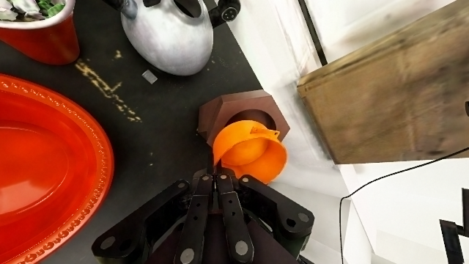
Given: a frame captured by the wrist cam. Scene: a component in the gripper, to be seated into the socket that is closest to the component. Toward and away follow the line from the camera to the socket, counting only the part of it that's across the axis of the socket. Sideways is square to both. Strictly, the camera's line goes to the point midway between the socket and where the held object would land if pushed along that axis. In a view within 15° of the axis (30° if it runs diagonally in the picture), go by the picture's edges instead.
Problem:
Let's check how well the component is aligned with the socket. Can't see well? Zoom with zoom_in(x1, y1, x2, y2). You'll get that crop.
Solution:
zoom_in(170, 60, 330, 220)
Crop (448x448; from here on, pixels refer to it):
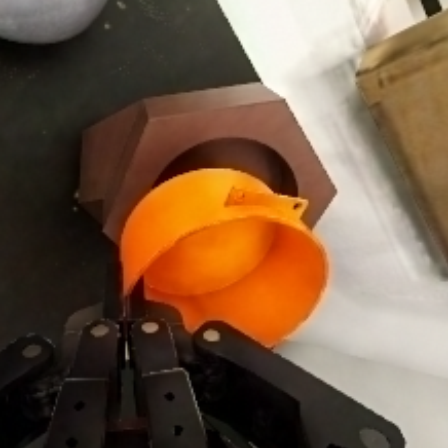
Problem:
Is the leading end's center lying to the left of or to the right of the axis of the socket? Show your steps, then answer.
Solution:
Leading end at (201, 236), socket at (223, 211)
Gap along the axis ≈ 26.6 mm
Pushed straight in, it lands at (192, 209)
Its miss has a component of 28.1 px to the left
Scale that way ≈ 1.82 px/mm
Offset = 28.1 / 1.82 = 15.4 mm
Final answer: left
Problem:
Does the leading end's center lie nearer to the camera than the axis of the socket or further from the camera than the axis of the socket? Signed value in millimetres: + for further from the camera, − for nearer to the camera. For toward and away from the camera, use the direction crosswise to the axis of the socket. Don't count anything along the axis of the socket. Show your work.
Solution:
Leading end at (201, 236), socket at (223, 211)
Gap along the axis ≈ 26.6 mm
Pushed straight in, it lands at (192, 209)
Its miss has a component of 14.2 px nearer to the camera
Scale that way ≈ 1.53 px/mm
Offset = 14.2 / 1.53 = 9.3 mm
Final answer: -9.3
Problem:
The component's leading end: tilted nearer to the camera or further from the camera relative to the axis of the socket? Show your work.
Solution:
Leading end at (201, 236)
30 mm back along its center line: (219, 280)
If it were straight, that would be at (216, 277)
The difference has a component of 5.1 px further from the camera
At about 1.79 px/mm, that's 5.1 / 1.79 = 2.8 mm
Its back end leans asin(2.8 / 30) = 5° that way, so its leading end points nearer to the camera
Final answer: nearer
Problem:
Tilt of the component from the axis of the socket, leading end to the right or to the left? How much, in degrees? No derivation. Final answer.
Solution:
left, 1°
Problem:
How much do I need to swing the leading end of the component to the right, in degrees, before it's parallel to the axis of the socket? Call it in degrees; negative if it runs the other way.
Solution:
1
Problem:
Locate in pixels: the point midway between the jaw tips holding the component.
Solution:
(125, 281)
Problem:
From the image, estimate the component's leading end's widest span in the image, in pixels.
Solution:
157 px
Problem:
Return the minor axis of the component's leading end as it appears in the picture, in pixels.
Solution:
119 px
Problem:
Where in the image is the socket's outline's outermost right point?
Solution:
(296, 181)
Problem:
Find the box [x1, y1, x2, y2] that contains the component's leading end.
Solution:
[123, 167, 275, 293]
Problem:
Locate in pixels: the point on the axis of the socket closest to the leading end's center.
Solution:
(236, 238)
